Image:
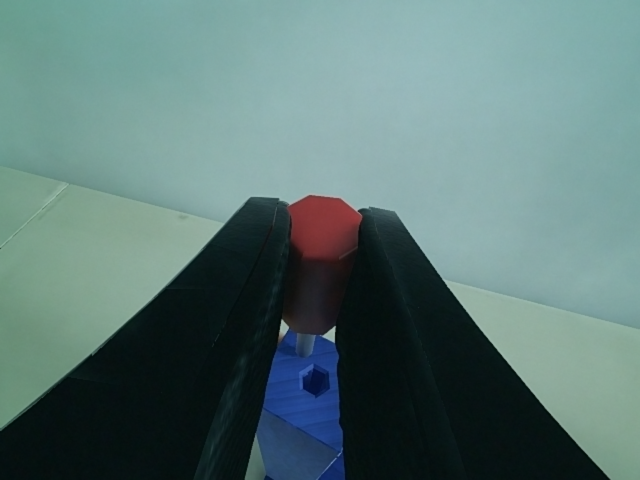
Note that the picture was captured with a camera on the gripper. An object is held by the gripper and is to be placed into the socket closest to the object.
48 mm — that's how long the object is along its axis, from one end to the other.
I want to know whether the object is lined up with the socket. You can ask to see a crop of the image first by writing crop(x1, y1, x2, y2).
crop(260, 260, 400, 400)
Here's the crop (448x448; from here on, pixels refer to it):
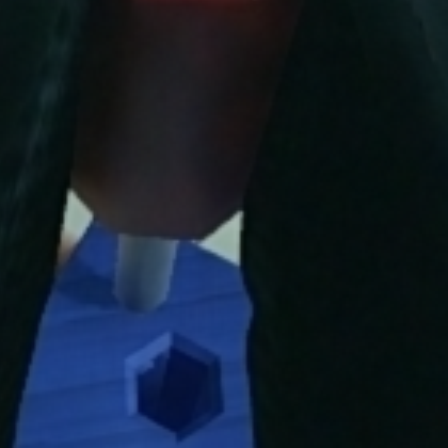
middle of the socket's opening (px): (174, 385)
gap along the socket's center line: 1 mm
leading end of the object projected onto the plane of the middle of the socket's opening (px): (137, 306)
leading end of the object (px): (138, 301)
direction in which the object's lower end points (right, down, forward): [-0.10, 0.64, 0.76]
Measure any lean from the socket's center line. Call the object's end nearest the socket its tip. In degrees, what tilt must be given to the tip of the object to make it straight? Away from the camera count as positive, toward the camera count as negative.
+2°
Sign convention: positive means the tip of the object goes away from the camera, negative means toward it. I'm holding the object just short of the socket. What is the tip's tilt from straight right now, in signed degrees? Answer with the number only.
-2
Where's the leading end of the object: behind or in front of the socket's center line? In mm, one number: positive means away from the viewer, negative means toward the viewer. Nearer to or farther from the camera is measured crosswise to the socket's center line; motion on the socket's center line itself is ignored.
5
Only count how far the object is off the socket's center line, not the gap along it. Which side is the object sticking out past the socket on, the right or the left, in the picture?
left
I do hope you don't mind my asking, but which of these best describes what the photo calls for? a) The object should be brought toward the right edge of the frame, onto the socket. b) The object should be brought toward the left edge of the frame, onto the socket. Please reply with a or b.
a
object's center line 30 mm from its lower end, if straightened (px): (167, 105)
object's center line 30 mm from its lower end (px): (170, 93)
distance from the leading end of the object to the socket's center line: 7 mm
